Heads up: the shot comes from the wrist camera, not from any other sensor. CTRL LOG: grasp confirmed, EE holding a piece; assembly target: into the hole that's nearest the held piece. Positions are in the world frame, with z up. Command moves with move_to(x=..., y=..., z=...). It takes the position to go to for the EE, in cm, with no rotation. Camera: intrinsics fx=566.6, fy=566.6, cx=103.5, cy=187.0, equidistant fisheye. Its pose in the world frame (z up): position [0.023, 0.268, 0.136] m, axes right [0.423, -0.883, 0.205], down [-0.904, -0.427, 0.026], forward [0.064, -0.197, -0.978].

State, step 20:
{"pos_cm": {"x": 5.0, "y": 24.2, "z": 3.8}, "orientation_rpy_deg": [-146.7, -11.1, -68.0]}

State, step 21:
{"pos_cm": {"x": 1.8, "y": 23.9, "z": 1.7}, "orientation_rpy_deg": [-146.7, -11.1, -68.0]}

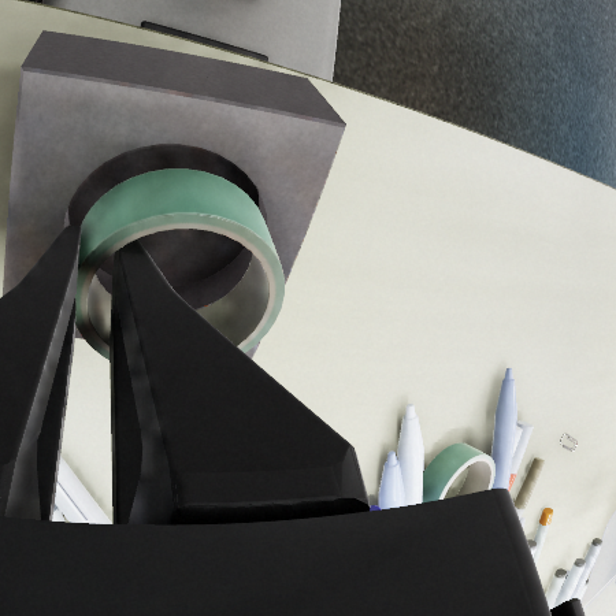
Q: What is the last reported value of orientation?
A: [-146.7, -11.1, -68.0]
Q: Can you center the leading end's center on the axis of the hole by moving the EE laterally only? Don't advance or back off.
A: move_to(x=1.9, y=24.1, z=1.8)
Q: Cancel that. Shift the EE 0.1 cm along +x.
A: move_to(x=1.9, y=23.9, z=1.7)
